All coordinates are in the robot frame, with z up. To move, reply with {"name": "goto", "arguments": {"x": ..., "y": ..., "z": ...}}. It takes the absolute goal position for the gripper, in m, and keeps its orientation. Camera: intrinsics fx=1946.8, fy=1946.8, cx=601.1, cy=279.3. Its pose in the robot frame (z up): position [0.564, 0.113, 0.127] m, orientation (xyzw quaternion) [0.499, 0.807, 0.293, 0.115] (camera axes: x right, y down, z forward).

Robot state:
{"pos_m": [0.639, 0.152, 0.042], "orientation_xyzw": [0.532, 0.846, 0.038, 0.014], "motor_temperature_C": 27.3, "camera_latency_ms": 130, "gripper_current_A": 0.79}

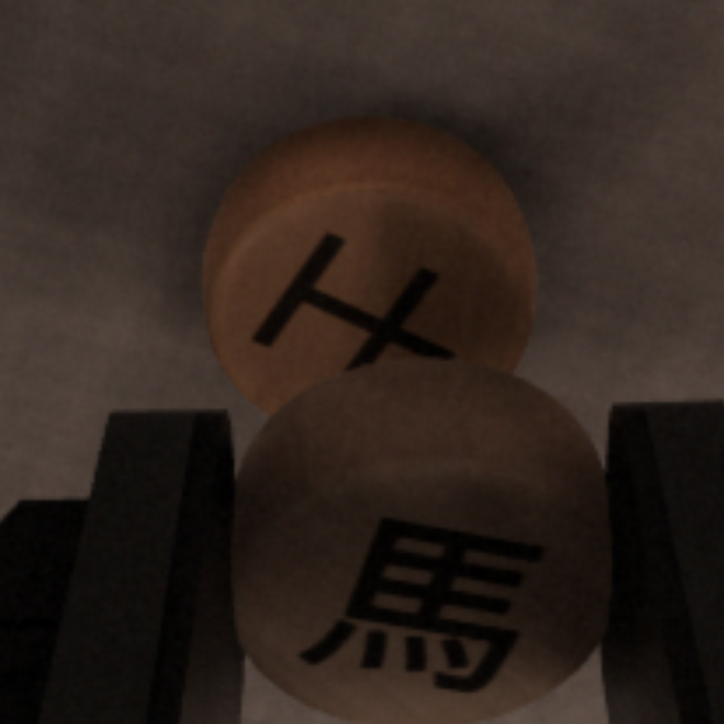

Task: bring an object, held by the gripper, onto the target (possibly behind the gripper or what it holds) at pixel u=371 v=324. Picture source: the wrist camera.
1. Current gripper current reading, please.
0.79 A
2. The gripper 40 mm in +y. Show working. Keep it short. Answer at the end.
Now at [0.639, 0.152, 0.042]
Move by [0.000, 0.040, 0.000]
x: 0.639 + 0.000 = 0.639
y: 0.152 + 0.040 = 0.192
z: 0.042 + 0.000 = 0.042
Final answer: {"name": "goto", "arguments": {"x": 0.639, "y": 0.192, "z": 0.042}}
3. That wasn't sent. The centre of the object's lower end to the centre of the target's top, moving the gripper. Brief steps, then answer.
Now at [0.639, 0.152, 0.042]
Move by [0.002, -0.003, -0.019]
x: 0.639 + 0.002 = 0.641
y: 0.152 - 0.003 = 0.149
z: 0.042 - 0.019 = 0.023
Final answer: {"name": "goto", "arguments": {"x": 0.641, "y": 0.149, "z": 0.023}}
